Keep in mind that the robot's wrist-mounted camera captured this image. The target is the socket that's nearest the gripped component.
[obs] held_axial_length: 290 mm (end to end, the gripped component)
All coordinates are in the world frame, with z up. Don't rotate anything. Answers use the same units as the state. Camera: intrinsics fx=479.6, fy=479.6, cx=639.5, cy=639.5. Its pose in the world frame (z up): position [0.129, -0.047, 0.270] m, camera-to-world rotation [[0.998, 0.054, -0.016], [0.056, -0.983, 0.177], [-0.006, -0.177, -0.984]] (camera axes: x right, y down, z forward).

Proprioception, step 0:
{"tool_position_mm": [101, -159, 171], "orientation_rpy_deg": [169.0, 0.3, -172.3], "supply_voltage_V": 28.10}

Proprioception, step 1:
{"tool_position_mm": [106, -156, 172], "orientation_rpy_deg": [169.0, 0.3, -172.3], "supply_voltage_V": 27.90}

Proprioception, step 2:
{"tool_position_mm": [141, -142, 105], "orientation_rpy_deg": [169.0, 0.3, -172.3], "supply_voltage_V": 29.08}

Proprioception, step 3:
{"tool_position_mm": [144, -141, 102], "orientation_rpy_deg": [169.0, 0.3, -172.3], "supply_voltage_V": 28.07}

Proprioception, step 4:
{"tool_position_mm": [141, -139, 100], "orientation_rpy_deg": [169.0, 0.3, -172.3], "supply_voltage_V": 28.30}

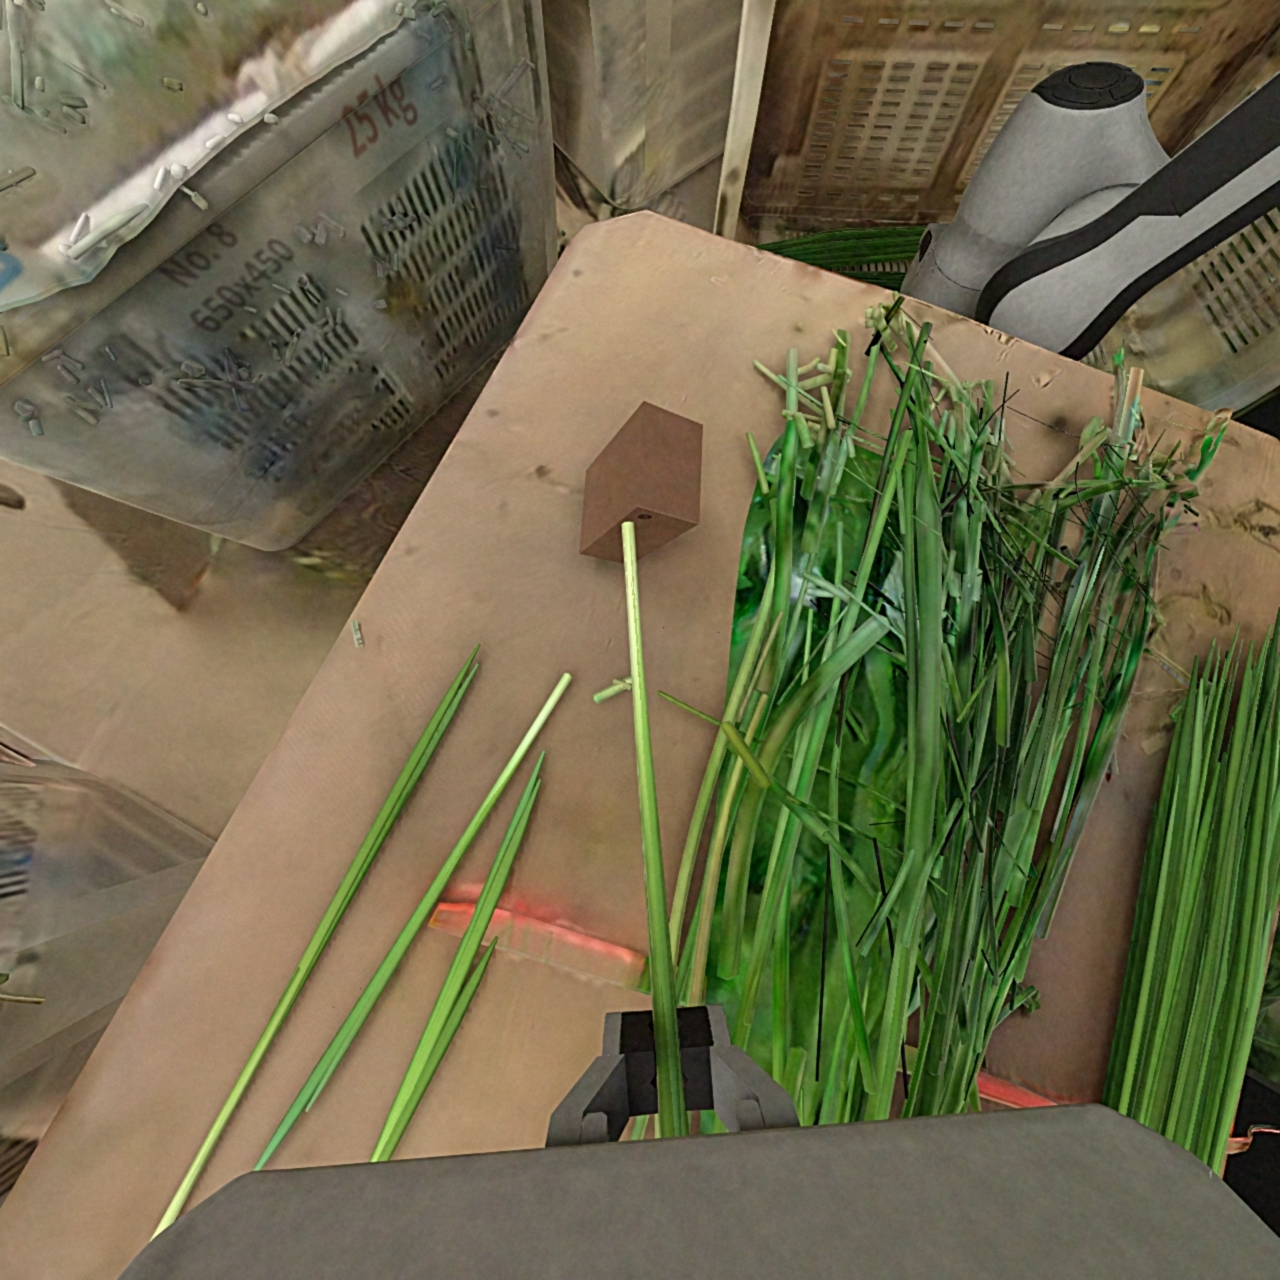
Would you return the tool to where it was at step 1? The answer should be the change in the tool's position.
[-35, -17, 72]
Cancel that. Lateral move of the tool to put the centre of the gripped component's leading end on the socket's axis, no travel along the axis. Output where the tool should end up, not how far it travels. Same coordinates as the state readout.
[148, -139, 95]
